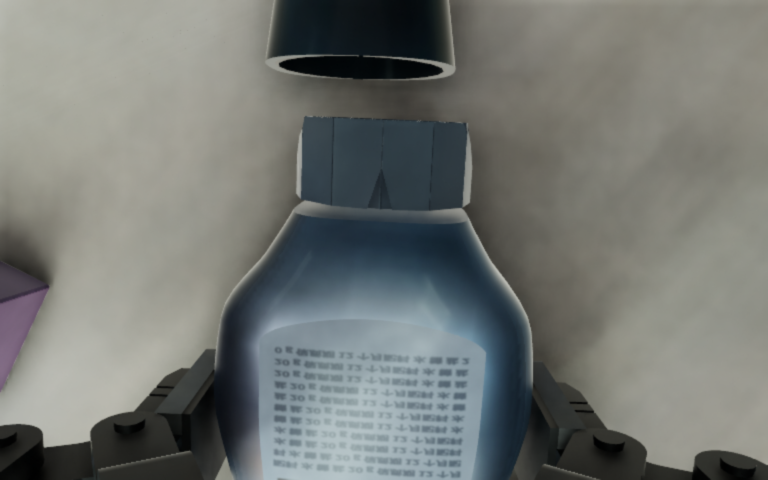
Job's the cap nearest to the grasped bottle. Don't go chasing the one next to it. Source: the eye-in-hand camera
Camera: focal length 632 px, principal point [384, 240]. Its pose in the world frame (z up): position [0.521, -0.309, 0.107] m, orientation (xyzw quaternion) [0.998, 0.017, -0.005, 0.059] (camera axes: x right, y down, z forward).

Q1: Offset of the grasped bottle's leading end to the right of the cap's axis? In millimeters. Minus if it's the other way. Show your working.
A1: Leading end at [386, 118], cap at [361, 69]
Gap along the axis ≈ 10.7 mm
Pushed straight in, it lands at [388, 63]
Its miss has a component of 26.6 px to the right
Scale that way ≈ 4.9 px/mm
Offset = 26.6 / 4.9 = 5.4 mm
=> 5.4

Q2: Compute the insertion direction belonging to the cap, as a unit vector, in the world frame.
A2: [0.00, 1.00, 0.01]

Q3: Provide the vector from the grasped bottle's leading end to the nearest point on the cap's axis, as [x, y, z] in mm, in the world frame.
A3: [-5.7, 0.1, -9.1]

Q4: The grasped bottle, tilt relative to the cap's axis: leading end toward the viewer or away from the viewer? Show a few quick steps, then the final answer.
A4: If it were straight, the grasped bottle would be seen about 87° from end-on
It's seen about 90° from end-on
Its tail end leans 90 - 87 = 3° away from the viewer, so its leading end points toward the viewer
=> Toward

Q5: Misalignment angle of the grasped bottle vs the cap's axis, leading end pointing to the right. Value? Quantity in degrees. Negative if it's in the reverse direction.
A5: 1

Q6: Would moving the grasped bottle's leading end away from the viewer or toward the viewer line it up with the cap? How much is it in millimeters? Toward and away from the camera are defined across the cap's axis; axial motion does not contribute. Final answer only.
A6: Away, 9.2 mm

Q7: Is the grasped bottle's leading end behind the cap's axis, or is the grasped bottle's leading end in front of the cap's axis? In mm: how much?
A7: In front, 9.2 mm

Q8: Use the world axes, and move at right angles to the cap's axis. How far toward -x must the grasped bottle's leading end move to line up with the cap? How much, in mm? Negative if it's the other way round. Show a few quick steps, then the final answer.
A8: Move to the right ≈ -5.4 mm, along [1.00, 0.00, -0.03]
Move away from the viewer ≈ 9.2 mm, along [-0.03, 0.01, -1.00]
x: -5.4 × 1.0 + 9.2 × -0.03 = -5.7 mm
=> 5.7

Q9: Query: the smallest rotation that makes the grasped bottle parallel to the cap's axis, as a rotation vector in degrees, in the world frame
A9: [-3, 0, 1]
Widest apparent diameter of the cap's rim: 165 px
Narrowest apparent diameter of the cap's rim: 22 px
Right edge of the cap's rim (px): [443, 71]
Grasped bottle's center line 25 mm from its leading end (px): [380, 241]
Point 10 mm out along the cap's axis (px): [359, 117]
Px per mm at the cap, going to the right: 4.7
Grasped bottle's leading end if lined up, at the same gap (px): [359, 120]
